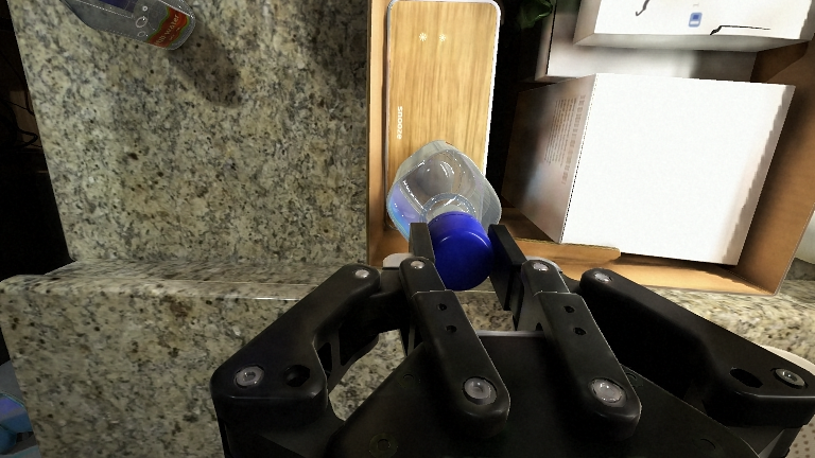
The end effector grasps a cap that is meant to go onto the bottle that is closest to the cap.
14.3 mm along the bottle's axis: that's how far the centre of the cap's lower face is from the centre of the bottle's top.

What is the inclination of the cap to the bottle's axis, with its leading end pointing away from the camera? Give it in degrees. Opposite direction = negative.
-8
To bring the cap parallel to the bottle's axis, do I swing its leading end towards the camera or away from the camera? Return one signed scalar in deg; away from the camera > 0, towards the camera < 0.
8
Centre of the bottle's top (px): (451, 232)
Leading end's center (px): (452, 241)
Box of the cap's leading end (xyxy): [420, 211, 485, 269]
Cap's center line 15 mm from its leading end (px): (458, 256)
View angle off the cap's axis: 27 deg
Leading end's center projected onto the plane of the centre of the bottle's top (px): (450, 232)
